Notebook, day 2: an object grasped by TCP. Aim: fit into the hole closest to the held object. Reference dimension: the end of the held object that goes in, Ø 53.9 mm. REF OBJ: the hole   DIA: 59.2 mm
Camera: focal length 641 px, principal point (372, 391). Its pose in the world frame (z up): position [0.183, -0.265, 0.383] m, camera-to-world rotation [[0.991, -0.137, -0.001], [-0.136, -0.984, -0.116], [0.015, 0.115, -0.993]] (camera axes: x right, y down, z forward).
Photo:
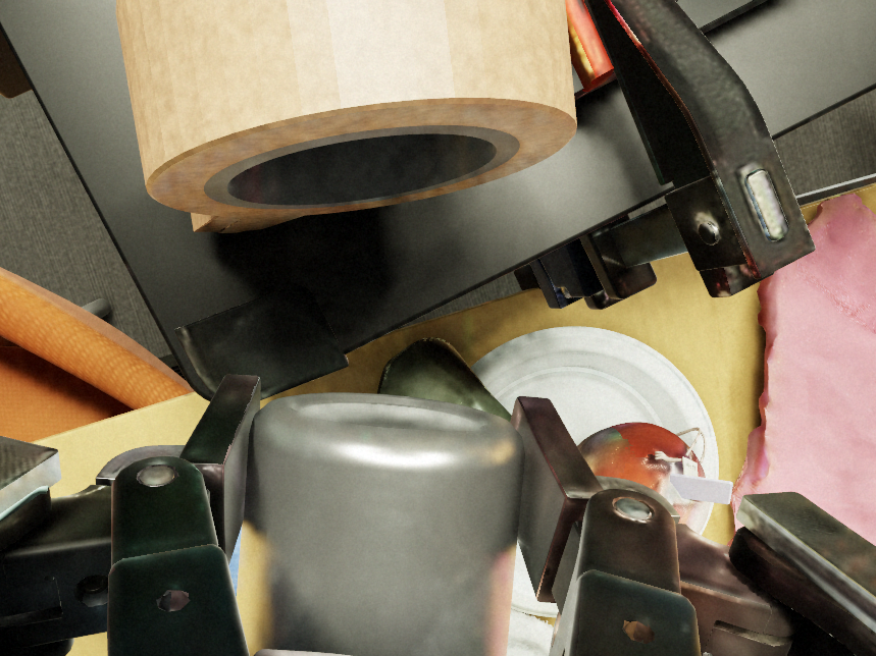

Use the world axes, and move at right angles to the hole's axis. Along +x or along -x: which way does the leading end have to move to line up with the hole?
+x
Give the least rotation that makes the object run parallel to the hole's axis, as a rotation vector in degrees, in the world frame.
[-1, 0, 12]
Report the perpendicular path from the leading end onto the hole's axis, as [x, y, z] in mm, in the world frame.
[1.5, 0.0, -23.4]
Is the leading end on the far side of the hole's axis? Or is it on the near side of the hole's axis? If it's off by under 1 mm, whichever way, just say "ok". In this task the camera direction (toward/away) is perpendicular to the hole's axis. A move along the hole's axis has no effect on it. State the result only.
near side
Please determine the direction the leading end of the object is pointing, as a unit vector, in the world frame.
[0.21, 0.98, 0.01]
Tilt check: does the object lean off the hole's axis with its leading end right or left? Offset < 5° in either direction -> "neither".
right
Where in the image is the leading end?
(389, 408)
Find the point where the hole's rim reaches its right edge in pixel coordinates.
(494, 156)
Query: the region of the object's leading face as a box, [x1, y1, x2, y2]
[262, 390, 516, 434]
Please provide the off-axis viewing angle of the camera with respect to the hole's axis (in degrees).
78
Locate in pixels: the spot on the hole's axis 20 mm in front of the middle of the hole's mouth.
(374, 266)
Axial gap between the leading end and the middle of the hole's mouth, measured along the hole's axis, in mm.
49.2 mm
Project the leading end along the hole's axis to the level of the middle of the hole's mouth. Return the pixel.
(354, 149)
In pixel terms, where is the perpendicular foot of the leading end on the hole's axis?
(391, 393)
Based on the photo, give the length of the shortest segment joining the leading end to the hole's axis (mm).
23.4
